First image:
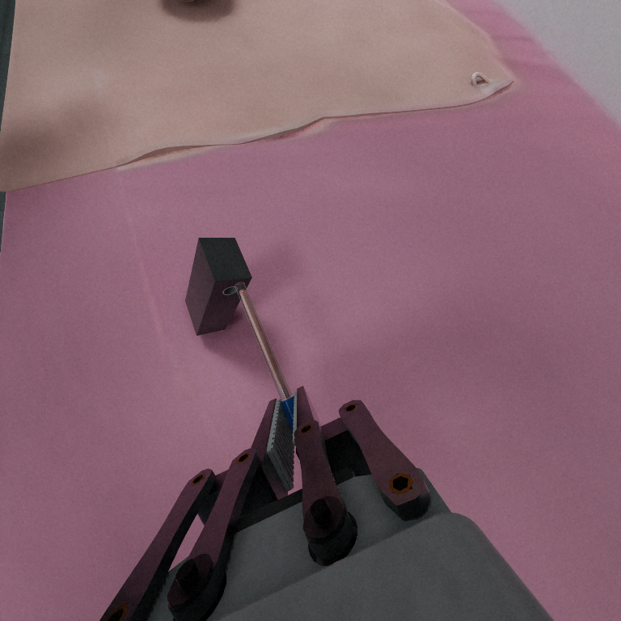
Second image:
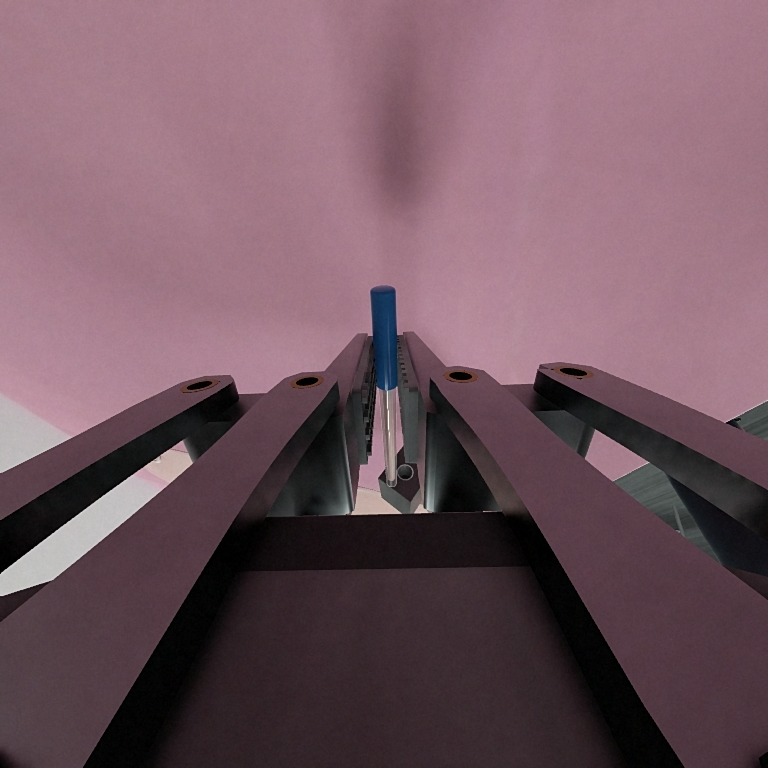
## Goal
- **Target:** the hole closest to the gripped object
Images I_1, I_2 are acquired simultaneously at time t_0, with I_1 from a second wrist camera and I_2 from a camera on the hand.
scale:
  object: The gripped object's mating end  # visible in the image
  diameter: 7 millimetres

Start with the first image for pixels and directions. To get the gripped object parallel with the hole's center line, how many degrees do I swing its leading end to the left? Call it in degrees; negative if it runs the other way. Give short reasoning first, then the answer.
Leading end at x=239, y=283
50 mm back along its center line: x=267, y=350
If it were straight, that would be at x=265, y=349
The difference has a component of 0.7 px to the right
At about 1.59 px/mm, that's 0.7 / 1.59 = 0.4 mm
Its tail end leans asin(0.4 / 50) = 0° that way
Final answer: 0

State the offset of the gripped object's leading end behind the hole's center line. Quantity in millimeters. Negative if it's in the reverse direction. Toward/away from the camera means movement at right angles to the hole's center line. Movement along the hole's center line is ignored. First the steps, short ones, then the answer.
The first image: leading end at x=239, y=283, hole at x=230, y=290
The second image: leading end at x=391, y=482, hole at x=405, y=472
Let g be the gap along the axis, d the offset away from the first image's camera, and s the offset to the right in the first image
s ≈ 7.3 mm
In the first image it looks -2.6 mm out along the axis: 0.88 g + 0.47 d - 0.01 s = -2.6
In the second image it looks -6.8 mm out along the axis: 0.41 g + 0.9 d + 0.14 s = -6.8
Solving: g = 2.3 mm, d = -9.8 mm
Final answer: -9.8

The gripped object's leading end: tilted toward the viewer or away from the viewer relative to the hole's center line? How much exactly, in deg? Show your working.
If it were straight, the gripped object would be seen about 61° from end-on
It's seen about 68° from end-on
Its tail end leans 68 - 61 = 7° away from the viewer, so its leading end points toward the viewer
Final answer: Toward, 7 degrees

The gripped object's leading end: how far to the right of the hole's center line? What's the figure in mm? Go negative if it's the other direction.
7.3
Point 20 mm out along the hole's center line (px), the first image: x=239, y=314
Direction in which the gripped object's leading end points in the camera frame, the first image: [-0.42, -0.89, 0.18]
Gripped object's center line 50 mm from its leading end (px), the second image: x=389, y=433
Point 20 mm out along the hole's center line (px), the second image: x=405, y=458
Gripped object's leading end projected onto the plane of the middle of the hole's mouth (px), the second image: x=391, y=484
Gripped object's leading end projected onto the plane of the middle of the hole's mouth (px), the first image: x=237, y=281
